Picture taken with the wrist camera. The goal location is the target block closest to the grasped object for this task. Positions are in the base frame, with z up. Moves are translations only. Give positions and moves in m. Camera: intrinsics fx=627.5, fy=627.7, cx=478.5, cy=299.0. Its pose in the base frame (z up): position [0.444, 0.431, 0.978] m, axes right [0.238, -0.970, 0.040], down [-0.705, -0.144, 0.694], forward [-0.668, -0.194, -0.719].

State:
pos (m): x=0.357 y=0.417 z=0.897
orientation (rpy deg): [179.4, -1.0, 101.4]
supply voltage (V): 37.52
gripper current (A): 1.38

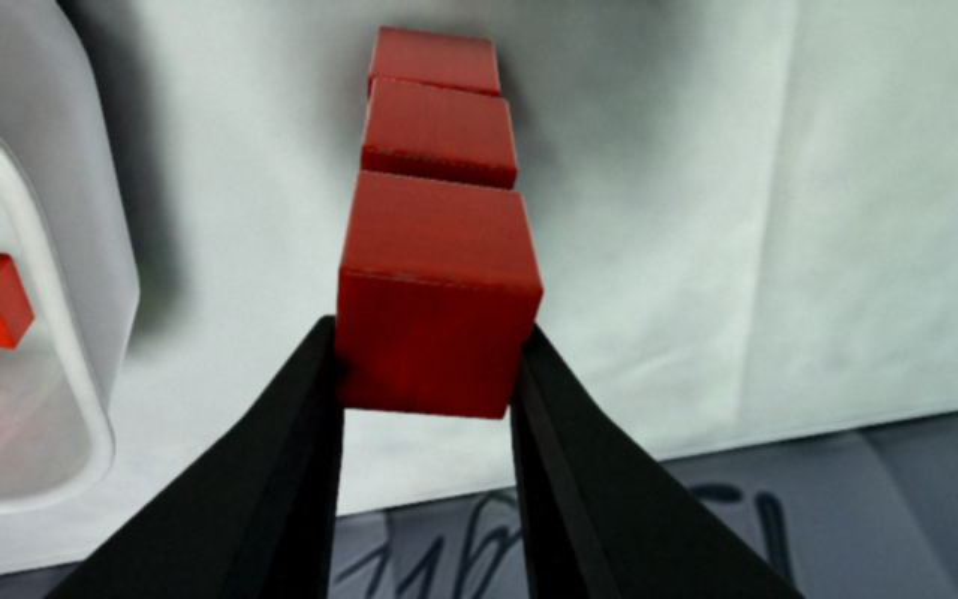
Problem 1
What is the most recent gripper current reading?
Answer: 1.38 A
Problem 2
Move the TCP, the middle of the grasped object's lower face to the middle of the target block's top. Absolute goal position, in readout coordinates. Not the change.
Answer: x=0.357 y=0.417 z=0.888
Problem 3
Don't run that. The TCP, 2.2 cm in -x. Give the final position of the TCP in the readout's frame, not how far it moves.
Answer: x=0.335 y=0.417 z=0.897
